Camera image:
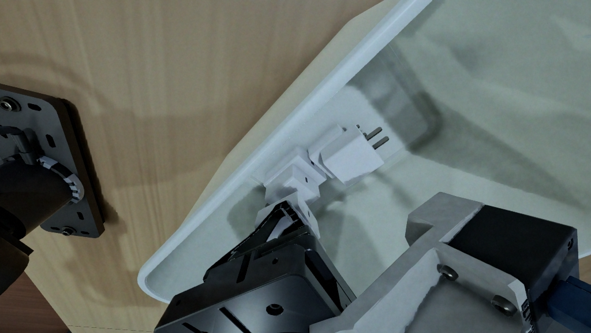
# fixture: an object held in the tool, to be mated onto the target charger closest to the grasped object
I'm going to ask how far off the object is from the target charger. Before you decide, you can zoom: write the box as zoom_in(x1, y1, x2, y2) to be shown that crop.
zoom_in(230, 130, 360, 260)
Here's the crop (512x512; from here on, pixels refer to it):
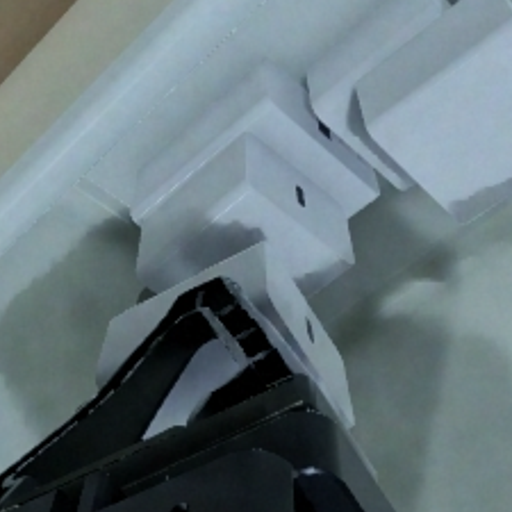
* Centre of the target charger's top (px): (244, 274)
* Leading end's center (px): (228, 336)
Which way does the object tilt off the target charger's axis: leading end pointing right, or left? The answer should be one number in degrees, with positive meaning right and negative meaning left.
0.7
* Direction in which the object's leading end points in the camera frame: [-0.02, -0.35, 0.94]
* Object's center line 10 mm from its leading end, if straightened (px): (228, 369)
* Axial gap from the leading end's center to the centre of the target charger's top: 1.99 cm
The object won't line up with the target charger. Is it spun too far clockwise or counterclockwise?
It's spun 16.3° too far clockwise.
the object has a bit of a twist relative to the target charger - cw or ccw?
cw
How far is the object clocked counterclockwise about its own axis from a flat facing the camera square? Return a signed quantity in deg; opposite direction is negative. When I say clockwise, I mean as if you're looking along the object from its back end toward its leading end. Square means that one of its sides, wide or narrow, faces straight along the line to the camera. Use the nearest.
31.9
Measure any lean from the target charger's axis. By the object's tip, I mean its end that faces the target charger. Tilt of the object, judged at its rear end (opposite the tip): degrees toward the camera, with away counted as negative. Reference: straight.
13.0°
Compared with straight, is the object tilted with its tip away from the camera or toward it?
It's tilted with its tip away from the camera.
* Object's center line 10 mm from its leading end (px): (227, 362)
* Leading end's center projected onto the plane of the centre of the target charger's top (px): (228, 279)
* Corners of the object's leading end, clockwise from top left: (111, 316), (266, 236), (342, 357), (194, 427)
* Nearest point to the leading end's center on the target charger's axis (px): (246, 332)
